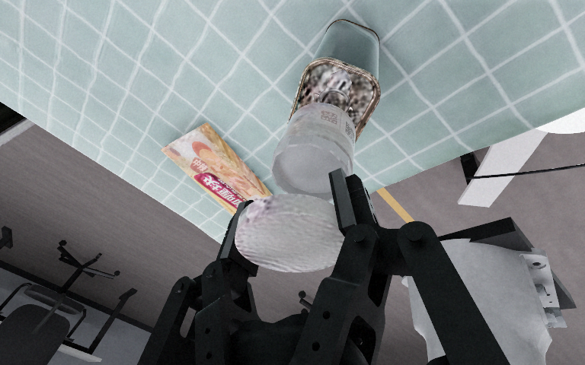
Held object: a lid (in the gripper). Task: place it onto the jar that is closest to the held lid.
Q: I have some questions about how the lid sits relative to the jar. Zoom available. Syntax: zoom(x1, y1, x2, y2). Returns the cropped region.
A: zoom(190, 120, 400, 330)
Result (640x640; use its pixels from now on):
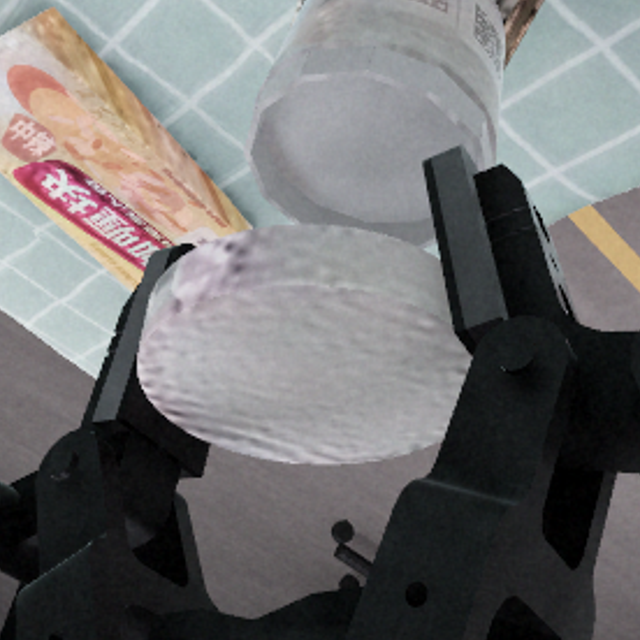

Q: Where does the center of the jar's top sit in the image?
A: x=363, y=170

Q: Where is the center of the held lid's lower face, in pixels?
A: x=314, y=330

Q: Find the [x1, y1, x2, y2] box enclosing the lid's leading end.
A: [148, 222, 482, 410]

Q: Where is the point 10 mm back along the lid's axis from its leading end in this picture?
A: x=312, y=384

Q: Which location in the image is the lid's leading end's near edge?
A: x=344, y=224

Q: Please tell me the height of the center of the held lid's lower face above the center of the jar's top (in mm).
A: 39.0

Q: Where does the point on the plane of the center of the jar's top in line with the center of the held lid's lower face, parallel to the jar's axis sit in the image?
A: x=361, y=168

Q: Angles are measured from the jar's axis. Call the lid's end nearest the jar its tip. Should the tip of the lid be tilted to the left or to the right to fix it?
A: The tip should be tilted to the right.

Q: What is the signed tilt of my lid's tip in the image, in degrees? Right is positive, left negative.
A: -11°

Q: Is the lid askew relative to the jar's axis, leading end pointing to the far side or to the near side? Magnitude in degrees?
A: 0 degrees

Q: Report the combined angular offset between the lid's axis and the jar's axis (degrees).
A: 11
